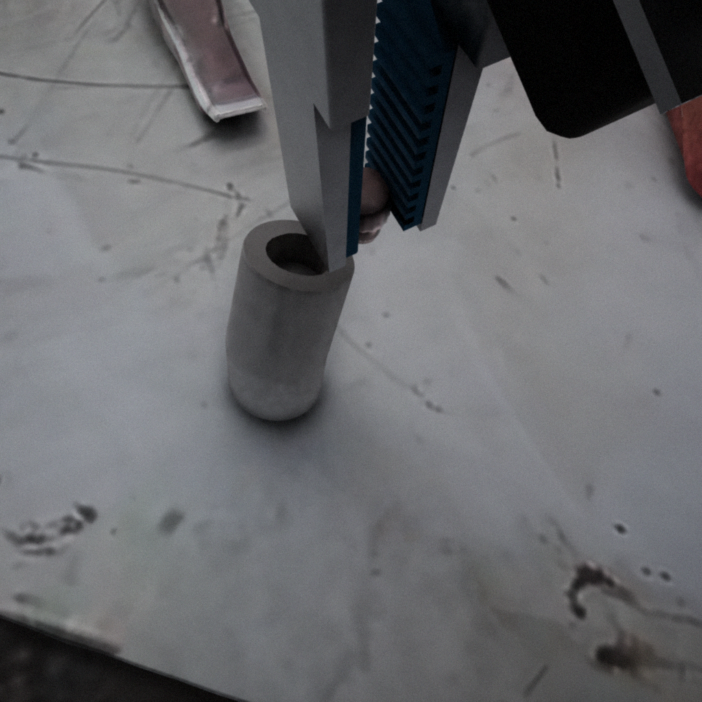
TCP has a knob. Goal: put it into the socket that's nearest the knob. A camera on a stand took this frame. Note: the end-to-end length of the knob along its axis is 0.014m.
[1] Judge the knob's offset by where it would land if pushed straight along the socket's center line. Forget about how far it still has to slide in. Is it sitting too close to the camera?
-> Yes
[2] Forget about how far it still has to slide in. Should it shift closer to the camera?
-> No
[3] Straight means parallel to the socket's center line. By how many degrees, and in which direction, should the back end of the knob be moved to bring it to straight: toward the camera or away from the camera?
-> 25°, away from the camera
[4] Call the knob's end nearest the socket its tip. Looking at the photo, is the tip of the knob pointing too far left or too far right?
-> It's pointing too far right.
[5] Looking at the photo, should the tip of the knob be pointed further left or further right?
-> It should be pointed further left.
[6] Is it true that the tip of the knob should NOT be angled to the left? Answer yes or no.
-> no
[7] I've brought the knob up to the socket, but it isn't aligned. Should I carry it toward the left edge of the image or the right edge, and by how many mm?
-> The left edge, 11 mm
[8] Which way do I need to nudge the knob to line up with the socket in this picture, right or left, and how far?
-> Left, 11 mm
